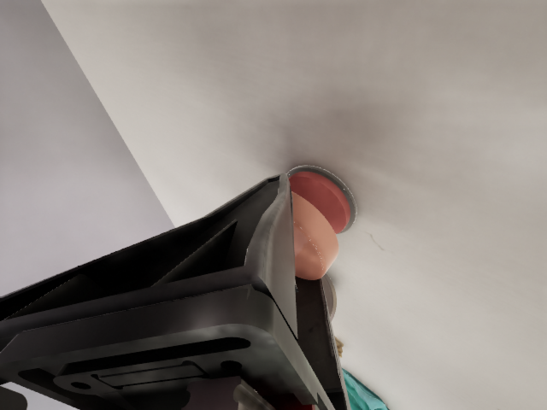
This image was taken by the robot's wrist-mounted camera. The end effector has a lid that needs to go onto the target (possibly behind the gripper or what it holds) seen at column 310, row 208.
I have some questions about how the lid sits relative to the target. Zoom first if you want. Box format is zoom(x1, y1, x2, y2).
zoom(230, 150, 390, 310)
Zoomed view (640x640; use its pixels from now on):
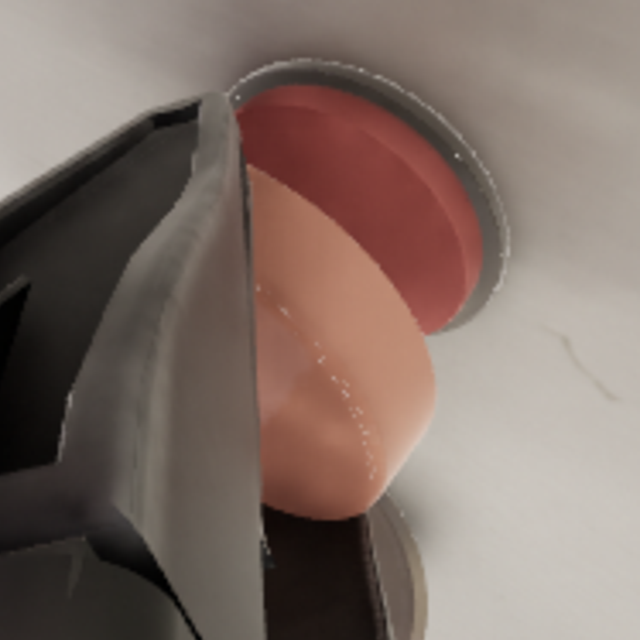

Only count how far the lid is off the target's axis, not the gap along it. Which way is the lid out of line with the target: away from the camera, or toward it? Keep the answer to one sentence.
It is out of line toward the camera.

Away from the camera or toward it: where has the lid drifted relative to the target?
Toward it

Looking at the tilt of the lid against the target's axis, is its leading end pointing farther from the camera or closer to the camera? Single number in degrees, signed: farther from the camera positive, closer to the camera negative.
-1

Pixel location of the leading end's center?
(254, 310)

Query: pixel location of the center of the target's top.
(324, 231)

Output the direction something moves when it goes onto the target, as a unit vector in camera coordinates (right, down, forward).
[0.61, -0.60, 0.52]

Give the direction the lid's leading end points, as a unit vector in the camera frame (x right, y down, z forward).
[0.62, -0.60, 0.51]

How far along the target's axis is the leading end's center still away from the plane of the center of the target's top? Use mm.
24.1 mm

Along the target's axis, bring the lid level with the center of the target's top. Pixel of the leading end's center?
(342, 209)
